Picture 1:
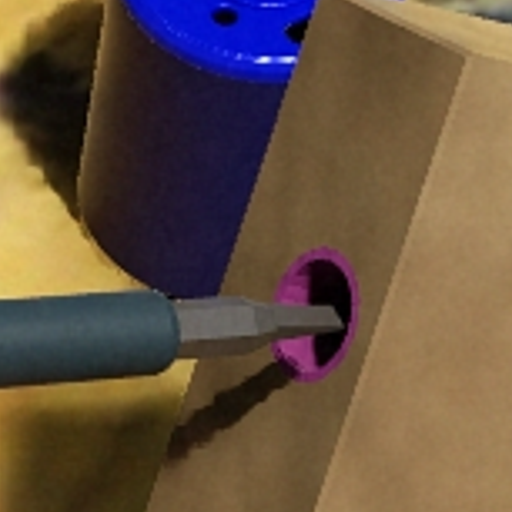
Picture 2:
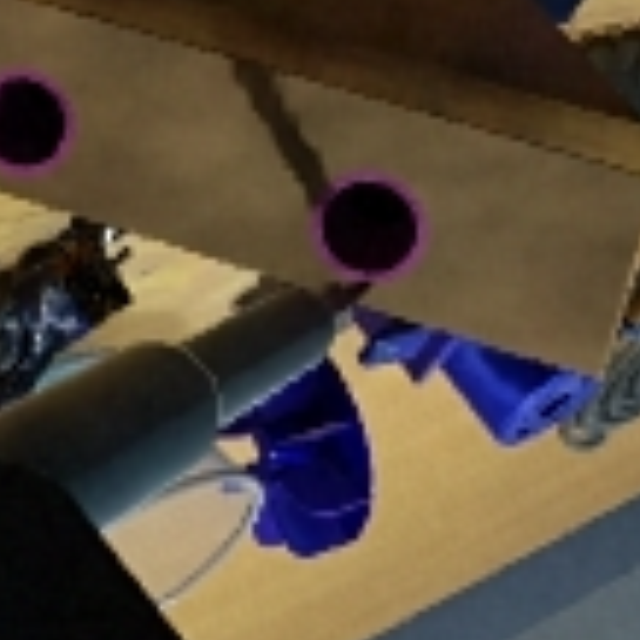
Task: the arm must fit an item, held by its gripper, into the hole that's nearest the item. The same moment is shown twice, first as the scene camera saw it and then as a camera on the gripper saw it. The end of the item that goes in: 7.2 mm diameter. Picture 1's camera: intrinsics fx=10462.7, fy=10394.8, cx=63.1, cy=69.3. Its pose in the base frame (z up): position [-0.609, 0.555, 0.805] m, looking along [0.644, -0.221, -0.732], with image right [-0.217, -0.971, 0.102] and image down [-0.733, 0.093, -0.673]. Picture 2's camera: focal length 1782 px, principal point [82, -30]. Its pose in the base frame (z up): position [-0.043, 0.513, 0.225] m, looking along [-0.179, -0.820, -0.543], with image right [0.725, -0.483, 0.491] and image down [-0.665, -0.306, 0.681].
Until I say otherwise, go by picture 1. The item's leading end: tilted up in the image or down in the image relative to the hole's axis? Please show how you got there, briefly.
Leading end at [337, 317]
20 mm back along its center line: [133, 333]
If it were straight, that would be at [150, 278]
The difference has a component of 57.6 px down in the image
At about 12.27 px/mm, that's 57.6 / 12.27 = 4.7 mm
Its rear end leans asin(4.7 / 20) = 14° that way, so its leading end points up in the image
Final answer: up

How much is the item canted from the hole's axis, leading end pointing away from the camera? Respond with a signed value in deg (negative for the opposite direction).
-4

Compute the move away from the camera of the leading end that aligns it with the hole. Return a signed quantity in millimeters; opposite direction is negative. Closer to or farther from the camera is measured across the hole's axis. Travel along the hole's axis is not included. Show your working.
Picture 1: leading end at [337, 317], hole at [314, 315]
Picture 2: leading end at [364, 288], hole at [369, 227]
Let g be the gap along the axis, d the offset away from picture 1's camera, and s the offset downward in picture 1
s ≈ -0.2 mm
In picture 1 it looks -1.9 mm out along the axis: 0.78 g + 0.63 d = -1.9
In picture 2 it looks 5.8 mm out along the axis: 0.28 g - 0.93 d + 0.24 s = 5.8
Solving: g = 2.1 mm, d = -5.6 mm
Final answer: 5.6
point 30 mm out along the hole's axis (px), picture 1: [32, 256]
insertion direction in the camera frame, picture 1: [0.77, 0.17, 0.61]
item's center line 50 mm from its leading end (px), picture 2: [145, 416]
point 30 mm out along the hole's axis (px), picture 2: [334, 323]
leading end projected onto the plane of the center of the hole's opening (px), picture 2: [366, 282]
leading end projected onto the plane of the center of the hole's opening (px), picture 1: [356, 321]

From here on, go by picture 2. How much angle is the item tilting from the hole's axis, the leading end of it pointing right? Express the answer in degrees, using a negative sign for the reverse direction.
14
